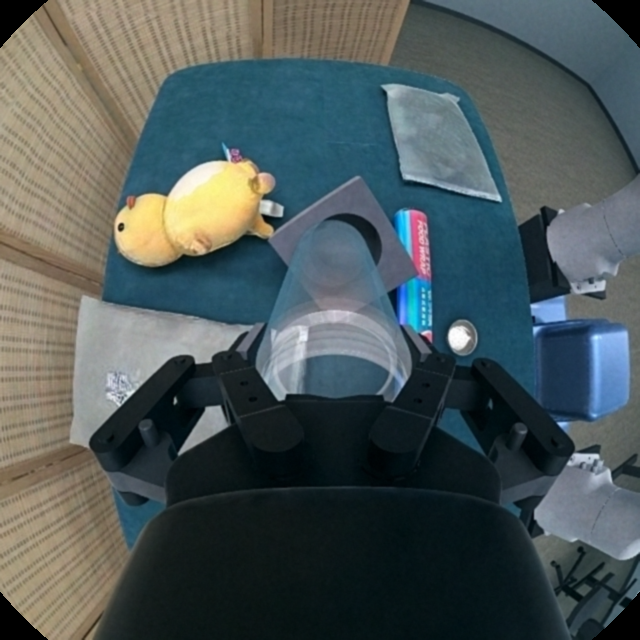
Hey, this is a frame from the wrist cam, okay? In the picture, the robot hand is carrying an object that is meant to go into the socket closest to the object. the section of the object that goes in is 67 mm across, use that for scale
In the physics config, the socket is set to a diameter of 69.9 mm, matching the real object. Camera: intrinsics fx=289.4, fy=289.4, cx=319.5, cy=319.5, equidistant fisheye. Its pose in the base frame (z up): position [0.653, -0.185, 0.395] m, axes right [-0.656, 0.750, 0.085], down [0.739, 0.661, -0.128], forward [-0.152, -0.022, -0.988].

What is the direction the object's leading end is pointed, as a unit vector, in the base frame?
[-0.53, -0.33, -0.78]

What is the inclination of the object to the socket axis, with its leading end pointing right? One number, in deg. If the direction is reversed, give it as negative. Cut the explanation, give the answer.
-0.6

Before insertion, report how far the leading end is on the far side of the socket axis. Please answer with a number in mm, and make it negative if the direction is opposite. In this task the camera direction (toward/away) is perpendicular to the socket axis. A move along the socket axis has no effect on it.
+2.5

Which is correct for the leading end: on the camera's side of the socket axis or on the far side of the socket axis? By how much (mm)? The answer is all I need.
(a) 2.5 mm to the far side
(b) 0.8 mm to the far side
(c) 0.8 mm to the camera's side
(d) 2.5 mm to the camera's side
a

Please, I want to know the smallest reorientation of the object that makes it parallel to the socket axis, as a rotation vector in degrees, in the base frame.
[1, 0, 0]

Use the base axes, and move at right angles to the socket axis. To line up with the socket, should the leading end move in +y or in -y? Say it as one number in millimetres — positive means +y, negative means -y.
+7.8
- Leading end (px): (332, 253)
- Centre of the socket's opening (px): (345, 249)
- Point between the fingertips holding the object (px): (333, 340)
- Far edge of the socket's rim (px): (347, 282)
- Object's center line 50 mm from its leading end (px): (332, 272)
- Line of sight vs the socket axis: 15.8°
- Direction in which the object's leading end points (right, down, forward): [0.03, -0.51, 0.86]
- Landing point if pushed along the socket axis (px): (332, 252)
